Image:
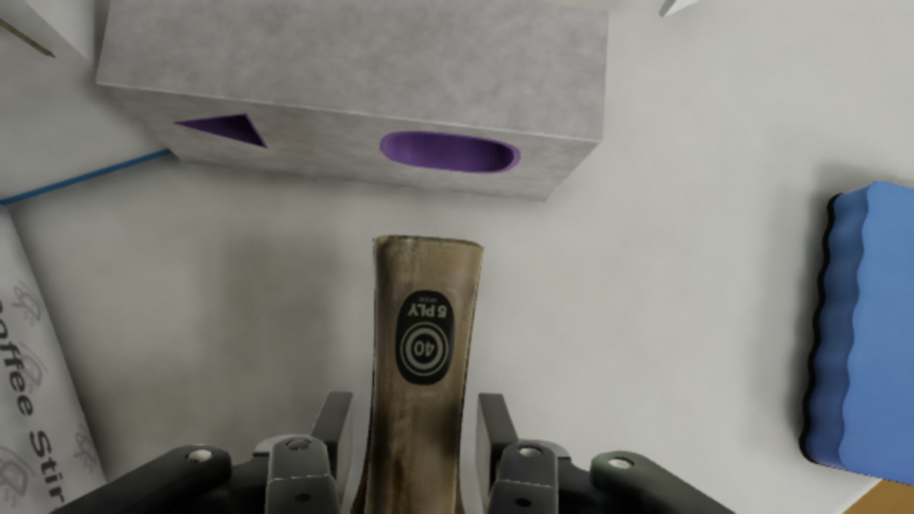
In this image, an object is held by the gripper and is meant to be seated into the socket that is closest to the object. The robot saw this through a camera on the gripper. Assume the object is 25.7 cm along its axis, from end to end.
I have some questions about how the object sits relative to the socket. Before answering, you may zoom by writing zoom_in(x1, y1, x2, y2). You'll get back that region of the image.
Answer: zoom_in(220, 14, 720, 514)
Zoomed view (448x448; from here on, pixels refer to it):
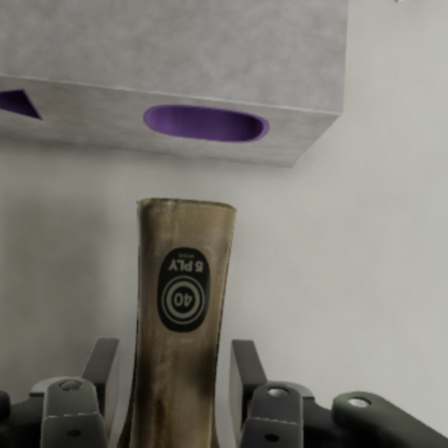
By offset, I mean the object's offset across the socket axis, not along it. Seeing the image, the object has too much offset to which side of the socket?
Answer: The left
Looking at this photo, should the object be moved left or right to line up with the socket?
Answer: It should be moved right.
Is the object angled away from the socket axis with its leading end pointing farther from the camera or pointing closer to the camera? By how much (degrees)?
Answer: closer, 1.5 degrees
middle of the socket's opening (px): [206, 125]
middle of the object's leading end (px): [187, 203]
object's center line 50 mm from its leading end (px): [172, 355]
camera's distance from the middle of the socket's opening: 19.6 cm
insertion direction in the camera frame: [0.09, -0.98, 0.17]
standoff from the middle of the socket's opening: 28 mm
